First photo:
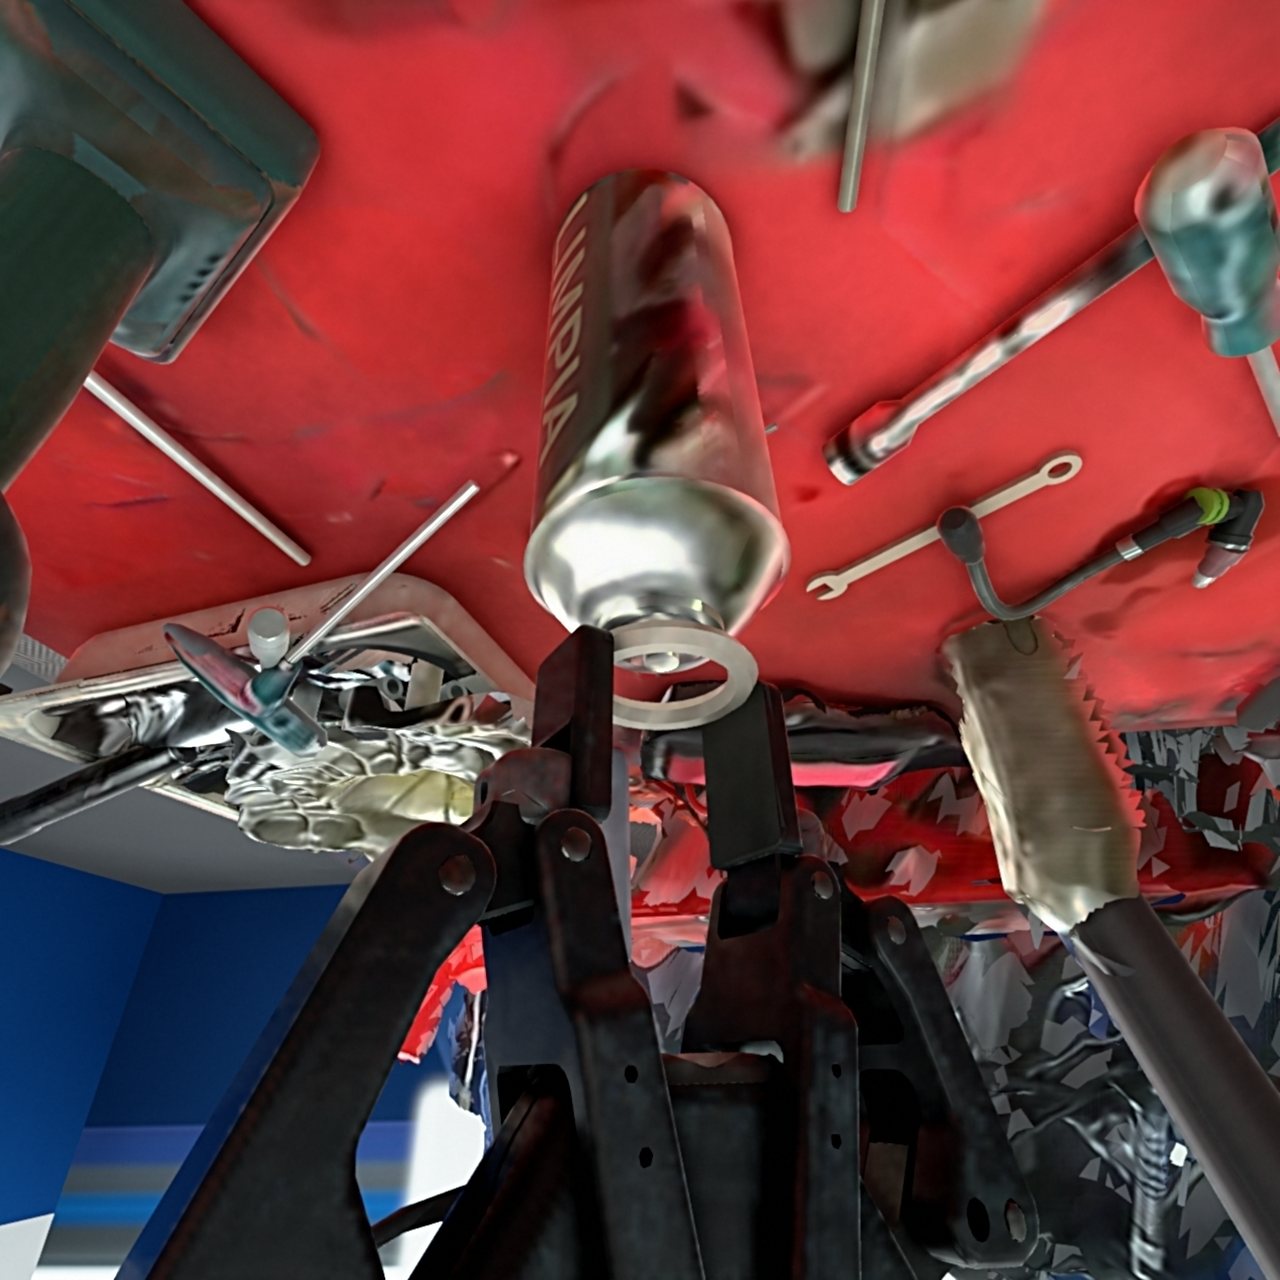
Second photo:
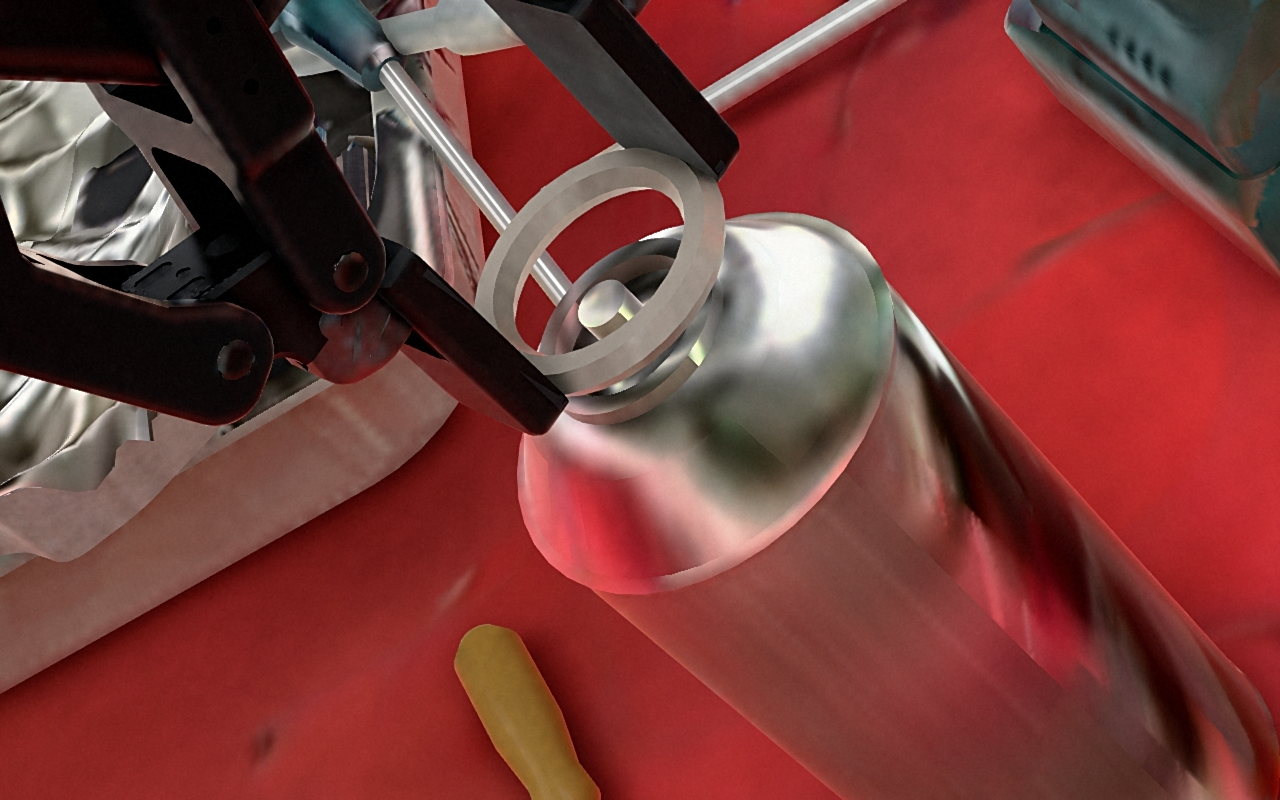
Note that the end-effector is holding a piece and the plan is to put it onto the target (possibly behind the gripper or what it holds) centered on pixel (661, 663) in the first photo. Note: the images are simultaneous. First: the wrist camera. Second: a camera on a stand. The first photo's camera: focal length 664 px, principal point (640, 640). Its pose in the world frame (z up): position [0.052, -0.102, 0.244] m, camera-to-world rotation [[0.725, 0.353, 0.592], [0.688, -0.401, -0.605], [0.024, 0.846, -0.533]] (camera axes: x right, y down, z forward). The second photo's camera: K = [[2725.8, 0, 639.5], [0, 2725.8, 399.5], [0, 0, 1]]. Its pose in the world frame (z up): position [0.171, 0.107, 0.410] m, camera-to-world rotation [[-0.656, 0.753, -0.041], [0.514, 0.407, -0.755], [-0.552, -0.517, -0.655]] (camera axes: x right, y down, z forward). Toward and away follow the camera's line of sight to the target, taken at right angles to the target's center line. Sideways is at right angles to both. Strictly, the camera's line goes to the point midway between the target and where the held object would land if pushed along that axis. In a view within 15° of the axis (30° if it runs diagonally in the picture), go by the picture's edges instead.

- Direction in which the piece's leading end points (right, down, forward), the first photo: [-0.01, -0.84, 0.55]
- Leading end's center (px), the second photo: (608, 281)

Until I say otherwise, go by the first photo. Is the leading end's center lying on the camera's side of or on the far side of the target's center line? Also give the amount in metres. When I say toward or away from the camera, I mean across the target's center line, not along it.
0.004 m to the camera's side
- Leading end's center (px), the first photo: (662, 669)

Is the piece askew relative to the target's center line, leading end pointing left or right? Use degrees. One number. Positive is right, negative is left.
1

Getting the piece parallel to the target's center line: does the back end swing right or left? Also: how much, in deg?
1° right
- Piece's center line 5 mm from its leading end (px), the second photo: (589, 261)
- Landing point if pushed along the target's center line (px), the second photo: (623, 296)
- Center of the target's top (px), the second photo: (601, 303)
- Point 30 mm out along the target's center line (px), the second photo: (476, 182)
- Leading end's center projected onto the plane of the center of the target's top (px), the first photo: (661, 654)
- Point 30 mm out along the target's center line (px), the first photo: (667, 789)
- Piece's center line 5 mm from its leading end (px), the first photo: (663, 689)

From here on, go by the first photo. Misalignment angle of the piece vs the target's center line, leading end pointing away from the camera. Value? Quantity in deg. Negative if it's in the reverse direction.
1

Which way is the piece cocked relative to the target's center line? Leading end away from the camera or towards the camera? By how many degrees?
1° away

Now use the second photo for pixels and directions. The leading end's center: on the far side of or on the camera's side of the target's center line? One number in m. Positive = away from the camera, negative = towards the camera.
-0.003

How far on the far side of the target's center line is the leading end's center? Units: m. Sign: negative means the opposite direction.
-0.003
